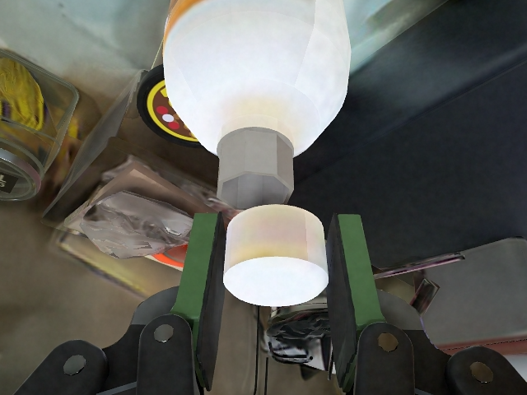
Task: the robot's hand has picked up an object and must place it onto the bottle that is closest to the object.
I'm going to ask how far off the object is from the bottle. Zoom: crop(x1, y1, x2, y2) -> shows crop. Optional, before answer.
crop(160, 120, 370, 330)
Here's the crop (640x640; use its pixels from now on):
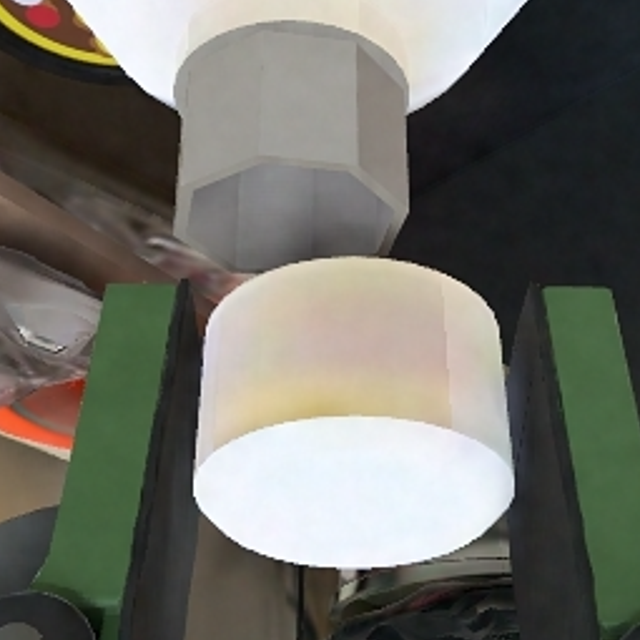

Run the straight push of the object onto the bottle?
No. Tilt the object's tail end 6.3 deg away from the viewer, pivoting on its leading end. Shift the object 7.4 mm to the left and 5.5 mm toward the viewer. Then push it straight on.

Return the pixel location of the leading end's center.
(351, 343)

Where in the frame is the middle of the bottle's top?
(288, 223)

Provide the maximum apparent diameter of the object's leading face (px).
293 px

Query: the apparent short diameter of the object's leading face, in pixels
159 px

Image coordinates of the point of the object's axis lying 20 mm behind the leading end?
(353, 509)

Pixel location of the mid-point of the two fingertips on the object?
(353, 358)

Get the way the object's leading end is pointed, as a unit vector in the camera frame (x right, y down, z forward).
[0.01, -0.79, 0.61]

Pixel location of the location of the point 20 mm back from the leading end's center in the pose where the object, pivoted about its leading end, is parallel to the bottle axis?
(352, 517)

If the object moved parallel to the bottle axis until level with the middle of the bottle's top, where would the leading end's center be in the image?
(351, 249)
